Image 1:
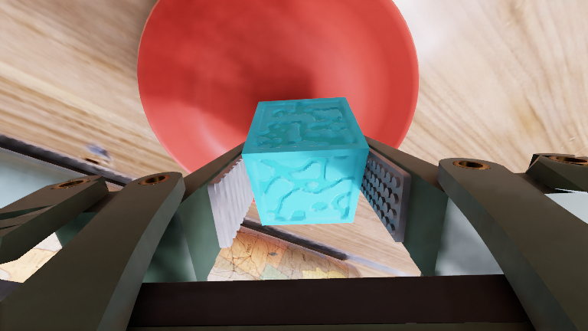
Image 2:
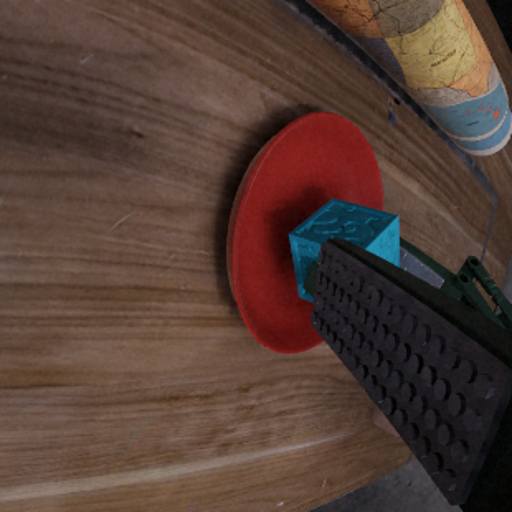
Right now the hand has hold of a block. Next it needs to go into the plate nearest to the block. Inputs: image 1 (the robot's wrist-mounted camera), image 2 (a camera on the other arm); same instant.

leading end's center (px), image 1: (303, 136)
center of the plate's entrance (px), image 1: (281, 132)
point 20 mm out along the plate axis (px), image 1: (281, 150)
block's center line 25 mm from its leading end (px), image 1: (304, 160)
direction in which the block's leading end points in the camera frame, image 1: [0.01, -0.65, 0.76]
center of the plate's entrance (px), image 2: (323, 237)
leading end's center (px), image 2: (316, 247)
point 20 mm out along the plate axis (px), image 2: (347, 244)
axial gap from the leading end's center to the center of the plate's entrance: 4.3 mm
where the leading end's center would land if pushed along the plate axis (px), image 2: (311, 245)
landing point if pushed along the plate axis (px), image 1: (302, 132)
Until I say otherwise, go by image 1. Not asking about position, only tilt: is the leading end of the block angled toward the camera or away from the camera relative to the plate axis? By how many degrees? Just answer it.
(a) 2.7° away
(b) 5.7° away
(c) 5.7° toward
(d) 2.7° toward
a
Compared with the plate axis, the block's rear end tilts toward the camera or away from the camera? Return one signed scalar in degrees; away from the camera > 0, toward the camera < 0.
-2.7
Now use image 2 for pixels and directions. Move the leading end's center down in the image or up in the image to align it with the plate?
up
